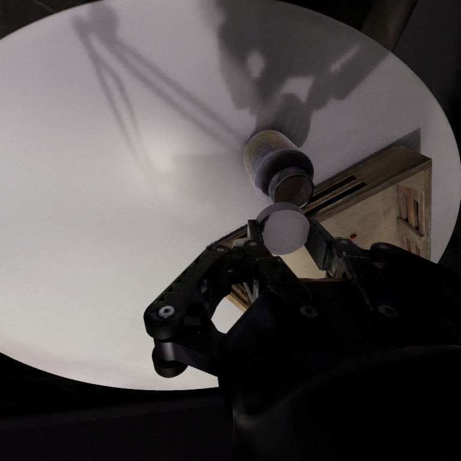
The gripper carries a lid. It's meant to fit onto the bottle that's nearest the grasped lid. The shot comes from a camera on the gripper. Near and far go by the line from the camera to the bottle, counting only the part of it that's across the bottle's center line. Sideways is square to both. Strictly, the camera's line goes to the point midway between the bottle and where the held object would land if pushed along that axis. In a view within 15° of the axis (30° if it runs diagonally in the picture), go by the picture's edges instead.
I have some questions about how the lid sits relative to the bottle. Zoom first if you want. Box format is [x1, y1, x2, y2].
[190, 120, 330, 260]
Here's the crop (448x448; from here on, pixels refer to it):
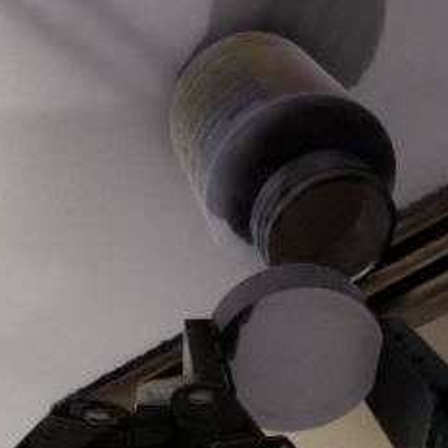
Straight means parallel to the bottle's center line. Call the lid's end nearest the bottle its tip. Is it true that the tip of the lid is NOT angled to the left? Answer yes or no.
yes
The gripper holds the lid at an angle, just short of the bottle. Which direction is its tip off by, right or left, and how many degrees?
Right, 2 degrees
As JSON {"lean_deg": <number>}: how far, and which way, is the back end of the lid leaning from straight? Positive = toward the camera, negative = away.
{"lean_deg": 9}
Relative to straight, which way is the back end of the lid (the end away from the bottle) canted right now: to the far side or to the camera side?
Camera side
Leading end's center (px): x=287, y=339
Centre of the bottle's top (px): x=331, y=236
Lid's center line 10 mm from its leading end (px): x=296, y=361
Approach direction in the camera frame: [-0.13, -0.62, 0.77]
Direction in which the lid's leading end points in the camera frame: [-0.01, -0.53, 0.85]
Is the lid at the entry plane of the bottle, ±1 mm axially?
No
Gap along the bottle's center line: 28 mm
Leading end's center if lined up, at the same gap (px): x=374, y=297
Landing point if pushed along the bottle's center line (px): x=256, y=275
